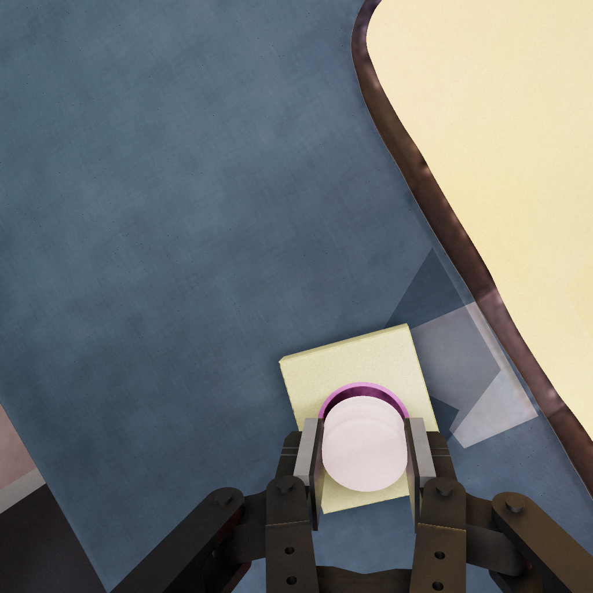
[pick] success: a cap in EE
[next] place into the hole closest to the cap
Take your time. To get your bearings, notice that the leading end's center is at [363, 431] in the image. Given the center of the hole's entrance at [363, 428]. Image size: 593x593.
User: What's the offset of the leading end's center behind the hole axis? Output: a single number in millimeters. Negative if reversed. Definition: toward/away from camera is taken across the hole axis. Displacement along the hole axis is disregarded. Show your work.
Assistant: Leading end at [363, 431], hole at [363, 428]
Gap along the axis ≈ 4.8 mm
Pushed straight in, it lands at [364, 427]
Its miss has a component of 0.7 px toward the viewer
Scale that way ≈ 2.42 px/mm
Offset = 0.7 / 2.42 = 0.3 mm
=> -0.3
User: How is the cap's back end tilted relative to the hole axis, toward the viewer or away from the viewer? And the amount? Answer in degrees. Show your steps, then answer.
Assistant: Leading end at [363, 431]
10 mm back along its center line: [364, 446]
If it were straight, that would be at [363, 439]
The difference has a component of 7.0 px away from the viewer
At about 2.59 px/mm, that's 7.0 / 2.59 = 2.7 mm
Its back end leans asin(2.7 / 10) = 16° that way, so its leading end points toward the viewer
=> away, 16°
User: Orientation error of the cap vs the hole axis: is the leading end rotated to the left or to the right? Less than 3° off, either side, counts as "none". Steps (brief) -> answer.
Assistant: Leading end at [363, 431]
10 mm back along its center line: [364, 446]
If it were straight, that would be at [363, 439]
The difference has a component of 0.8 px to the right
At about 2.67 px/mm, that's 0.8 / 2.67 = 0.3 mm
Its back end leans asin(0.3 / 10) = 2° that way, so its leading end points to the left
=> none
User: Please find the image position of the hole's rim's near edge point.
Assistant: [365, 386]
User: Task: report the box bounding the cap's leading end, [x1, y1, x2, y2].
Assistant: [323, 395, 404, 464]
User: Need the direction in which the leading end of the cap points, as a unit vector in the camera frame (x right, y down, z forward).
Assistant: [0.12, -0.33, 0.94]
